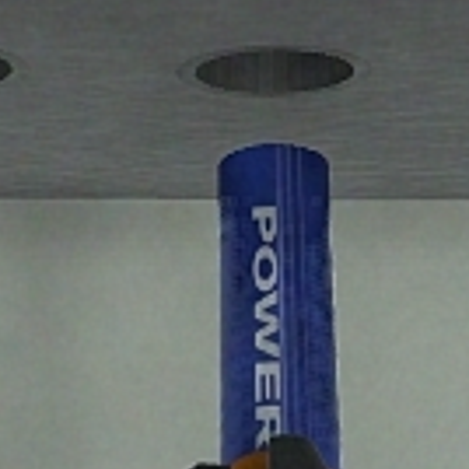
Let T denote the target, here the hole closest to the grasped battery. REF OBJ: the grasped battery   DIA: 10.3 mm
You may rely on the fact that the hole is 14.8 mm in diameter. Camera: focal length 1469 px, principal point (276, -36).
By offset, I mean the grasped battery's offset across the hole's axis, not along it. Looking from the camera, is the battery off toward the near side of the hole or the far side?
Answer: Far side

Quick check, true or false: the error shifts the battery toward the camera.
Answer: False

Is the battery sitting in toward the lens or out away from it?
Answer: out

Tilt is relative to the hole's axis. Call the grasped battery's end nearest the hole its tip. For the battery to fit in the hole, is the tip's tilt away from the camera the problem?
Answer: Yes

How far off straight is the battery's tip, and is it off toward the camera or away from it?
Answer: 11°, away from the camera

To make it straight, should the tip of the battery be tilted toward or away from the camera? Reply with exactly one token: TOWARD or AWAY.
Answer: TOWARD
